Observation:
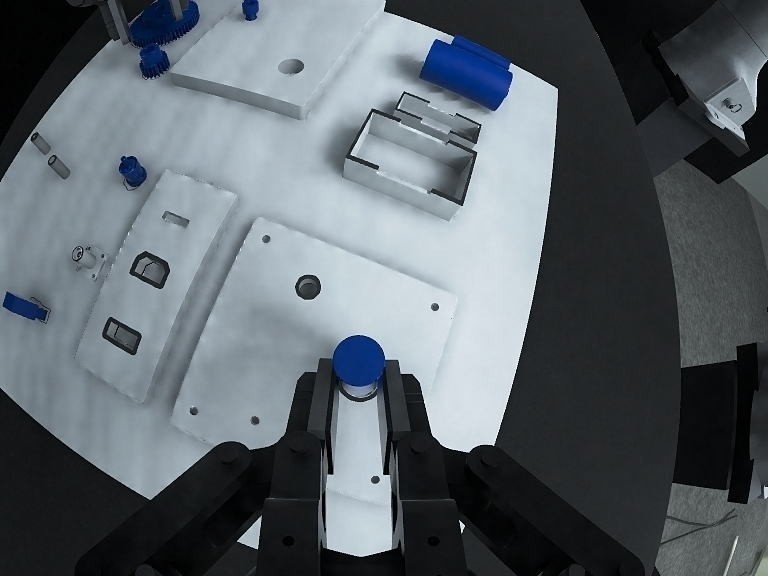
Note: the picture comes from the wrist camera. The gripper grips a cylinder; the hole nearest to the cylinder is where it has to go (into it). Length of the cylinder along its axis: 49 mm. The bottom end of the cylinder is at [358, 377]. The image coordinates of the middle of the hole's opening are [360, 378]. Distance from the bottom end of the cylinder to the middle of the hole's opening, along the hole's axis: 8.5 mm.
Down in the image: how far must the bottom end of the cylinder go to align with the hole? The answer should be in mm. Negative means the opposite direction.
0.5
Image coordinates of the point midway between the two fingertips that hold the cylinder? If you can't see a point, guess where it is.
[358, 390]
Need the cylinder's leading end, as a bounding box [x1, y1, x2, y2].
[340, 359, 376, 395]
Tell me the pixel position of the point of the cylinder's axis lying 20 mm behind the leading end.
[358, 372]
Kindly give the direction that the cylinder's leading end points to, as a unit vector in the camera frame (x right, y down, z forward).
[-0.07, 0.35, 0.93]
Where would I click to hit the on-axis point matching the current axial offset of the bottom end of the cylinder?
[362, 378]
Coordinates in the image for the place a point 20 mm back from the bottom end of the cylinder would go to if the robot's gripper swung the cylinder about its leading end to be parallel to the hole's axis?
[364, 377]
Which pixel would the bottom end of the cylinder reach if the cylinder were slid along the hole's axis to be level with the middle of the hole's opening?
[356, 377]
